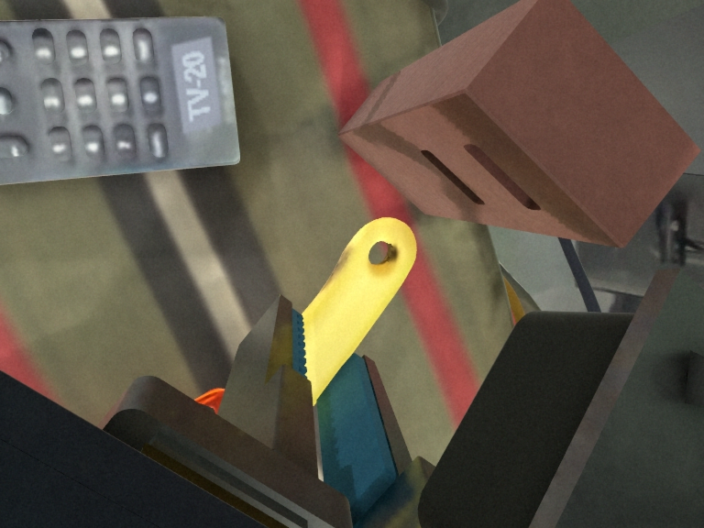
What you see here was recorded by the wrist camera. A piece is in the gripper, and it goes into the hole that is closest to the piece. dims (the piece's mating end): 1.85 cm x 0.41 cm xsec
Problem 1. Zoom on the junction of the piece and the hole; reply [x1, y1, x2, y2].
[210, 100, 530, 420]
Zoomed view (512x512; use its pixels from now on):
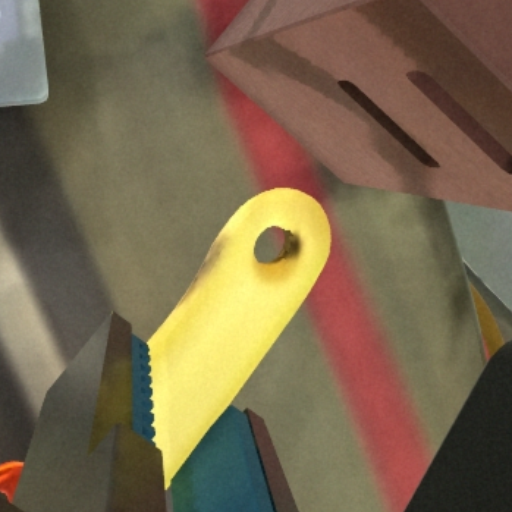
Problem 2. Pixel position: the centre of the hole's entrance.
(388, 124)
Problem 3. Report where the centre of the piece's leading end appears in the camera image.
(311, 197)
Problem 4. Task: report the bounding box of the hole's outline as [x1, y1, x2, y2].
[338, 80, 439, 168]
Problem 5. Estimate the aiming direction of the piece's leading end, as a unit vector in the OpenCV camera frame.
[0.57, -0.82, 0.03]
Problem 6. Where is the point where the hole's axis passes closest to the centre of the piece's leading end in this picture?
(321, 207)
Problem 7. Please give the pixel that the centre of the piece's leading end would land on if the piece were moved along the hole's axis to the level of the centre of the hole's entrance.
(379, 114)
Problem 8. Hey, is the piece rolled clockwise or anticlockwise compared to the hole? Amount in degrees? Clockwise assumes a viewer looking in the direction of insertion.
16° clockwise
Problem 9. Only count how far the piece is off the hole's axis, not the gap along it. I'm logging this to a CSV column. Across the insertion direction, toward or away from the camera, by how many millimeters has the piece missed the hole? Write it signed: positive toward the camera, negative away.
1.6
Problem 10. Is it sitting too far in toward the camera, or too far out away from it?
Too far in toward the camera
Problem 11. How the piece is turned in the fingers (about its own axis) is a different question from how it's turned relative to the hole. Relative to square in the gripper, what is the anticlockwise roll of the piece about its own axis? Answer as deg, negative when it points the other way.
-17
